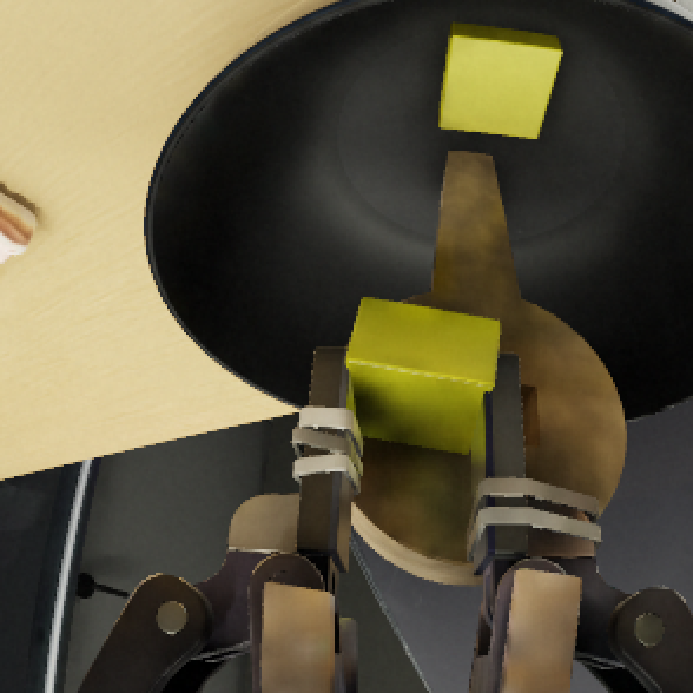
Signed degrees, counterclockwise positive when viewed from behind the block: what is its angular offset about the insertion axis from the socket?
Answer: -7.8
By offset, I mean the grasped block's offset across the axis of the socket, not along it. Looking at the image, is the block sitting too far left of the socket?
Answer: Yes
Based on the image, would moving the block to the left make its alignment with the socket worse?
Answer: Yes
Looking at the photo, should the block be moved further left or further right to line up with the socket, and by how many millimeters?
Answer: Further right, 14.3 mm
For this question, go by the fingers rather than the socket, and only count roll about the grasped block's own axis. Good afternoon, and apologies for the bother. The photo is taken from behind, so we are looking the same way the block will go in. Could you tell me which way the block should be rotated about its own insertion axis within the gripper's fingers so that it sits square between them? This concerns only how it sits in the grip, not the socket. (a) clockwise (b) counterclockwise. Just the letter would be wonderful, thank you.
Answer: b
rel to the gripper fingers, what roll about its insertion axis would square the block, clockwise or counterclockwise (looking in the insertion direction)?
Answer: counterclockwise
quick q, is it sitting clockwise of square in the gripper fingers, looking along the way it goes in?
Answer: yes
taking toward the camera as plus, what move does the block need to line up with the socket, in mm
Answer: -6.5 mm
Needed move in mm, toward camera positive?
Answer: -6.5 mm
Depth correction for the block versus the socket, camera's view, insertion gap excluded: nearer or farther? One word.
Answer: farther
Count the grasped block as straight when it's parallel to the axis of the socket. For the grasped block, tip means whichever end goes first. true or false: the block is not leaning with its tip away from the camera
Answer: true
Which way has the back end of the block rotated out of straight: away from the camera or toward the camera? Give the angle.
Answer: Away from the camera, 2.1°
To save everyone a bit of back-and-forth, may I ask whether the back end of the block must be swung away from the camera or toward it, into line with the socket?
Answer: Toward
